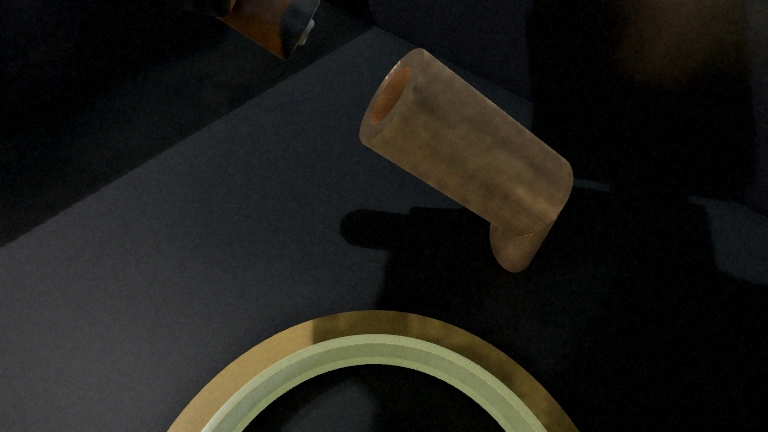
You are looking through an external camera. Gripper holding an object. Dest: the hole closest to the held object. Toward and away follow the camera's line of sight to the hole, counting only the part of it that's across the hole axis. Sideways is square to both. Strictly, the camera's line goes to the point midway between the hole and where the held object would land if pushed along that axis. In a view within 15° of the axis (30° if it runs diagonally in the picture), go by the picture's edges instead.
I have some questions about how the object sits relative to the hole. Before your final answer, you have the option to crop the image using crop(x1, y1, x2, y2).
crop(200, 0, 470, 270)
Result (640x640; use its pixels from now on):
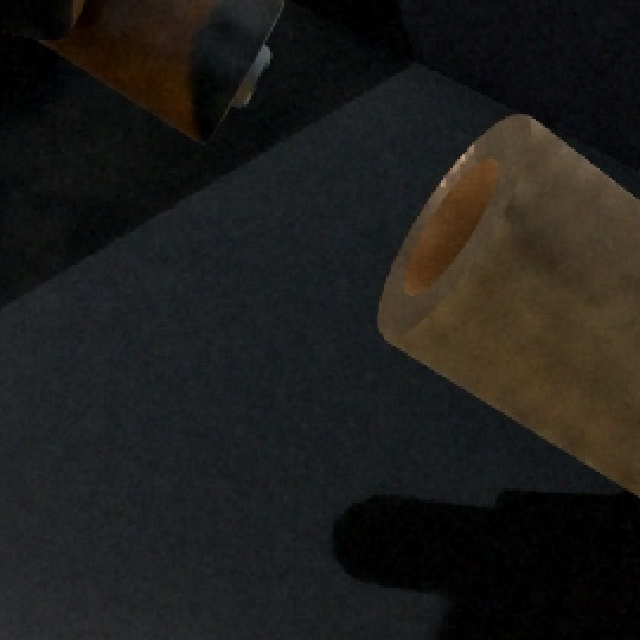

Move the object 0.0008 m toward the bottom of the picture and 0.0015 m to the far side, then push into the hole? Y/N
No. Swing the object's rear end 2° to the near side, pivoting on its leading end. Then make that move, and slide it straight in.

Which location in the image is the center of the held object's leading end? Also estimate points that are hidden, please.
(258, 82)

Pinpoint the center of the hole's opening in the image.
(449, 227)

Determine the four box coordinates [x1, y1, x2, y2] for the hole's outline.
[404, 157, 498, 295]

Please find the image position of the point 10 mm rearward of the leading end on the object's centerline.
(151, 10)

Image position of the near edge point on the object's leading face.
(260, 83)

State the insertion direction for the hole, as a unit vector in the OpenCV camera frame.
[0.80, 0.44, 0.40]

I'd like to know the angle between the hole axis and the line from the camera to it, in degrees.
74

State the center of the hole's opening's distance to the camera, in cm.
10.1 cm

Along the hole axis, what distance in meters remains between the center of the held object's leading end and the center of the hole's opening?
0.0217 m

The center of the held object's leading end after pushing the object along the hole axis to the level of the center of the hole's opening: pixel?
(457, 221)

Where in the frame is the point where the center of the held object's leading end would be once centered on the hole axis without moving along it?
(252, 90)

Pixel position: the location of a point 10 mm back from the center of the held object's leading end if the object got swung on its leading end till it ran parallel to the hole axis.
(151, 8)
